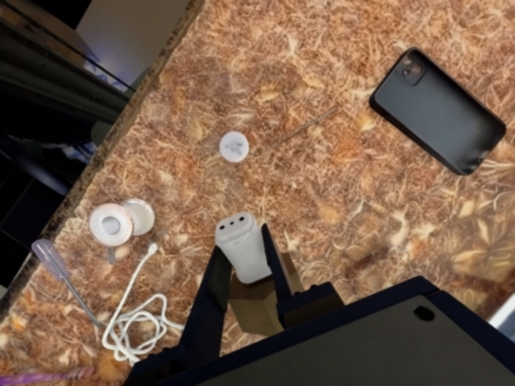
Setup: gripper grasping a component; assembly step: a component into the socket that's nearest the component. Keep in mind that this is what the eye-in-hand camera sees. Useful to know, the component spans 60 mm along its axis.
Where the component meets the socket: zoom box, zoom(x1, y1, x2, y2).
zoom(210, 180, 340, 310)
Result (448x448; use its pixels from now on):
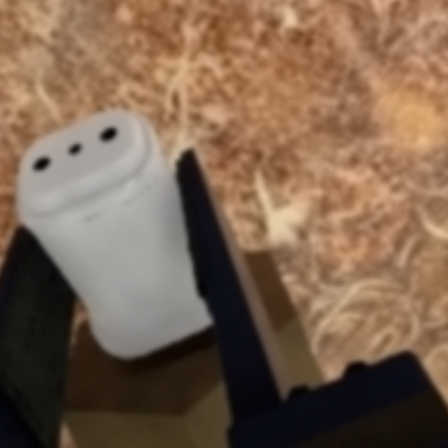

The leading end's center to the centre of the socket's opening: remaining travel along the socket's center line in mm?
9.8 mm

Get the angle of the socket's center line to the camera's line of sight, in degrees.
61

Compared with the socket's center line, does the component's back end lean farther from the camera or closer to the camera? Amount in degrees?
24 deg closer

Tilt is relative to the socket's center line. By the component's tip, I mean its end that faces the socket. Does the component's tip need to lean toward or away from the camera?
It needs to lean toward the camera.

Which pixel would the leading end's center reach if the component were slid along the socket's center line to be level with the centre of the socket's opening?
(174, 320)

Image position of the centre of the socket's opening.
(174, 320)

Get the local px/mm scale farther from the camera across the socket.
1.8

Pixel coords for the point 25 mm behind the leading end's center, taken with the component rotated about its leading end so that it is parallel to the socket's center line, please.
(130, 214)

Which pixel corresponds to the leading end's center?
(162, 290)

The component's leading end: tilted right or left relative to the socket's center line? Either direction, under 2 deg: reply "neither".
Right

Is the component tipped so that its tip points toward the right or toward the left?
Its tip points toward the right.

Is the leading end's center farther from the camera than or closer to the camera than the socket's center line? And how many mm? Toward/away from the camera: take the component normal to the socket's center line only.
0.2 mm closer

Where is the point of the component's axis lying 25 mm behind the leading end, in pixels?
(129, 237)
